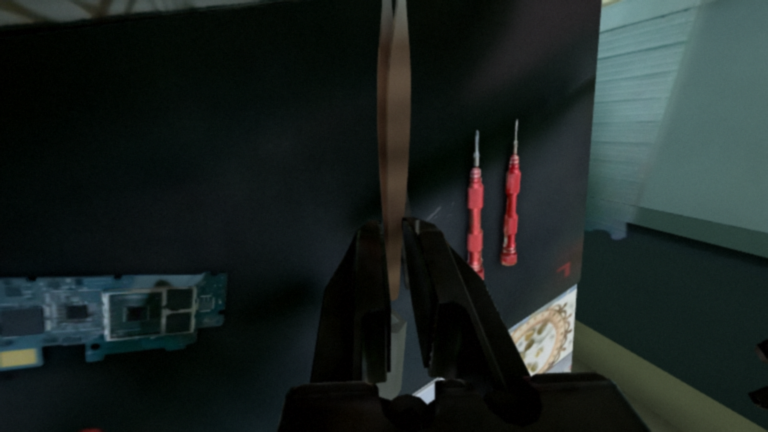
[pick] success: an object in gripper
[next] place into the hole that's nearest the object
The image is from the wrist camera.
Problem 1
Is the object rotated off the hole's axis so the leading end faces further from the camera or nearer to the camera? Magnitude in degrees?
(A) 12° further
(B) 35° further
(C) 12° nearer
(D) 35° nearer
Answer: A

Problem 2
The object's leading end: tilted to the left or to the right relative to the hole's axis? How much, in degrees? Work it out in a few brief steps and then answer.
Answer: Leading end at (393, 298)
50 mm back along its center line: (393, 201)
If it were straight, that would be at (400, 194)
The difference has a component of 6.6 px to the left
At about 2.47 px/mm, that's 6.6 / 2.47 = 2.7 mm
Its back end leans asin(2.7 / 50) = 3° that way, so its leading end points to the right
So: 3° right

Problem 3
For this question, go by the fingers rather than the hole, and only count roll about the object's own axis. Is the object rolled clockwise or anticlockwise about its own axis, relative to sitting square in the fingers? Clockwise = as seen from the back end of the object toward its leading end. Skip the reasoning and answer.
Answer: anticlockwise

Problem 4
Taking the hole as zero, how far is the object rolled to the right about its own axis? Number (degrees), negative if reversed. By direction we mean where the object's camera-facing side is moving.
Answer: 0

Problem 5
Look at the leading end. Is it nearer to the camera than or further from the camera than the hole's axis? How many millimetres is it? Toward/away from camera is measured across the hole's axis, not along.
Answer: 2.8 mm further

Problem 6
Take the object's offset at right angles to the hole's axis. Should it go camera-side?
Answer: Yes.

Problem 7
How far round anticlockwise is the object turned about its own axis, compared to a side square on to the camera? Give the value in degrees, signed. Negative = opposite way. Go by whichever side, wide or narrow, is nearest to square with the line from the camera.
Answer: 34

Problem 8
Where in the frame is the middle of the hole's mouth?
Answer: (386, 321)

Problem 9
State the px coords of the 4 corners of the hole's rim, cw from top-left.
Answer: (375, 320), (391, 315), (397, 321), (381, 327)

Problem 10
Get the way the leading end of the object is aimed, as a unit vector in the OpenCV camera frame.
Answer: [0.02, 0.89, 0.46]

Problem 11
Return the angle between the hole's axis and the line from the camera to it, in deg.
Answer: 53

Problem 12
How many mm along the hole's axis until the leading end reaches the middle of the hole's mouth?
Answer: 10.7 mm

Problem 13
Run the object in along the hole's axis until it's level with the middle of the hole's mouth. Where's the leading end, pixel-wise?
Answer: (392, 317)
